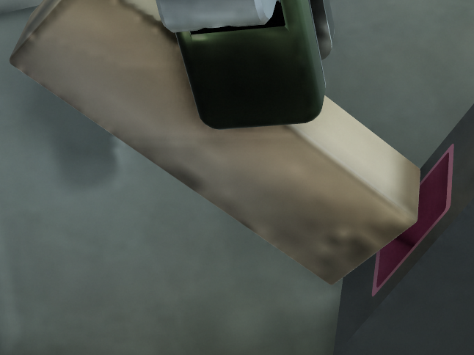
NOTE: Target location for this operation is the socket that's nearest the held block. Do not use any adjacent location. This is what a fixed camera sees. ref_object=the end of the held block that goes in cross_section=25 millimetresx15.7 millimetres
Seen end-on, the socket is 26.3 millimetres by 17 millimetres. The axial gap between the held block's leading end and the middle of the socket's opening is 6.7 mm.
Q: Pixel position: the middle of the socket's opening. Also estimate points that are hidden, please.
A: (412, 220)
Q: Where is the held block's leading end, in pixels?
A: (376, 228)
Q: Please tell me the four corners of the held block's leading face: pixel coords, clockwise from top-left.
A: (337, 234), (422, 168), (420, 221), (331, 288)
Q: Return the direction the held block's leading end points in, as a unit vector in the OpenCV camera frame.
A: [0.75, 0.55, 0.37]
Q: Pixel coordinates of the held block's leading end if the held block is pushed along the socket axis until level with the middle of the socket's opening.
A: (406, 242)
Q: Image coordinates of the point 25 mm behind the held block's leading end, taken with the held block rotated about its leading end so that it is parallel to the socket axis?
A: (262, 173)
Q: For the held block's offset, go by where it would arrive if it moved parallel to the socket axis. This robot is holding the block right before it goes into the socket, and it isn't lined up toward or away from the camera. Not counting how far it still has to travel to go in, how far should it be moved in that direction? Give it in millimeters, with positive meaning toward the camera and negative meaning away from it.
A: -2.5 mm
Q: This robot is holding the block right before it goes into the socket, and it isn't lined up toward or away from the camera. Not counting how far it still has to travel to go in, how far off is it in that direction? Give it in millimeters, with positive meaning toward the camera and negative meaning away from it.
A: +2.5 mm
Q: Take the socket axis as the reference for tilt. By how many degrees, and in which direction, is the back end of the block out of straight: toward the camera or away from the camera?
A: 8°, toward the camera
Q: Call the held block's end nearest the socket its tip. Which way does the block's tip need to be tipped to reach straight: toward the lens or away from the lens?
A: Toward the lens, by 8°.
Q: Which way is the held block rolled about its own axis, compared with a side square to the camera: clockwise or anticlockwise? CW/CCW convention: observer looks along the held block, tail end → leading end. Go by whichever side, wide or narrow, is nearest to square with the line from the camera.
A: clockwise
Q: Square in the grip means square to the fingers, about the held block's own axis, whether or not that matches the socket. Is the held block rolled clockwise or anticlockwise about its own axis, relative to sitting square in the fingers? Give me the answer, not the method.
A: anticlockwise
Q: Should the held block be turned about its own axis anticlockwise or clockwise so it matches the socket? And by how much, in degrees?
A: clockwise, 1°
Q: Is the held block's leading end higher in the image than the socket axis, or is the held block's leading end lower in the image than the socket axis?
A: lower
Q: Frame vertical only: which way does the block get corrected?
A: Toward the top
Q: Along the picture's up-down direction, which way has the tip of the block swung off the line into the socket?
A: Downward
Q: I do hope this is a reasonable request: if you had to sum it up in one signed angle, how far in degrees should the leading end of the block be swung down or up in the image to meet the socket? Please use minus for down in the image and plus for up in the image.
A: +9°
